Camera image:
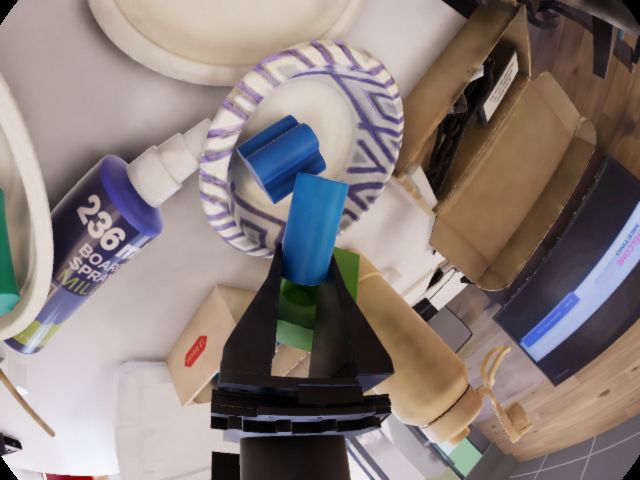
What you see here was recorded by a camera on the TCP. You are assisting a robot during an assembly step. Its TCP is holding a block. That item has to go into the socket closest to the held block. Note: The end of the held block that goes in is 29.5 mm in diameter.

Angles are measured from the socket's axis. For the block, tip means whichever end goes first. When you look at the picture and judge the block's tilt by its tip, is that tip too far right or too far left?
The tip is too far right.
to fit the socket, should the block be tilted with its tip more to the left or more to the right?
left
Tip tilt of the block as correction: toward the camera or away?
As correction, the tip should be tilted 20° away from the camera.
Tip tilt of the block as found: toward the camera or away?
As found, the tip is tilted 20° toward the camera.
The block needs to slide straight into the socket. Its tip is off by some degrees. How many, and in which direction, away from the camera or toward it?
20 degrees, toward the camera.
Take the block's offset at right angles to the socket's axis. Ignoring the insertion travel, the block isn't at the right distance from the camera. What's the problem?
It's too close to the camera.
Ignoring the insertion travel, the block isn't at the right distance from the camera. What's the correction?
Move it farther from the camera.
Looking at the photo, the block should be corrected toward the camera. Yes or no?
No
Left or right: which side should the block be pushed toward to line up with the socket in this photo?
right
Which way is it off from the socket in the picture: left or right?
Left
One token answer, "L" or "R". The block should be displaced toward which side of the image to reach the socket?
R
